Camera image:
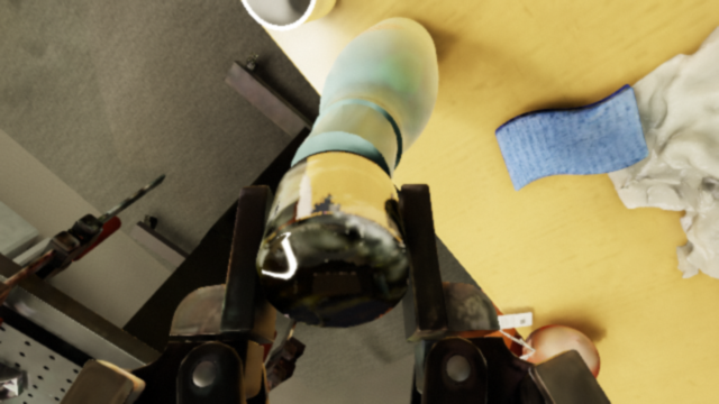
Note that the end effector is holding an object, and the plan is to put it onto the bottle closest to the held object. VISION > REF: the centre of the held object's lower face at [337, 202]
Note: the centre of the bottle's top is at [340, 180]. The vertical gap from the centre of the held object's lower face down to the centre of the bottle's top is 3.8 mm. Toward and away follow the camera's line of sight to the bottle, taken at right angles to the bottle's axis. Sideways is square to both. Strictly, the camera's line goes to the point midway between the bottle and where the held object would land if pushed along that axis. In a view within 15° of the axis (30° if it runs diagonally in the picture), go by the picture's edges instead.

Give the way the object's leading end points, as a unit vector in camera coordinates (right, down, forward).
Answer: [-0.05, -0.56, 0.83]

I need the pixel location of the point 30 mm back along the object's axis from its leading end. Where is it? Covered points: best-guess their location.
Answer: [336, 271]

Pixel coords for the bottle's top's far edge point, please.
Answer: [322, 219]

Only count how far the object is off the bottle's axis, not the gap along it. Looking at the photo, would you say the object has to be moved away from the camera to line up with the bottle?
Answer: No

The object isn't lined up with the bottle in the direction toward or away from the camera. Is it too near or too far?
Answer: Too far

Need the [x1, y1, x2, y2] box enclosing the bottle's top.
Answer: [290, 131, 390, 224]

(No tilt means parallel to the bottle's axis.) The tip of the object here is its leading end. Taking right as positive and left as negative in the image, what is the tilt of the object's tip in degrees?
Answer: -13°

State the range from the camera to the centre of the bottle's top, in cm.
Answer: 11.5 cm

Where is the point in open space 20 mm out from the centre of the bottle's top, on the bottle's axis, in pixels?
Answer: [324, 213]

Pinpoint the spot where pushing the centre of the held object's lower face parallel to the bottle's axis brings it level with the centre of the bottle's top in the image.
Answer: [339, 196]
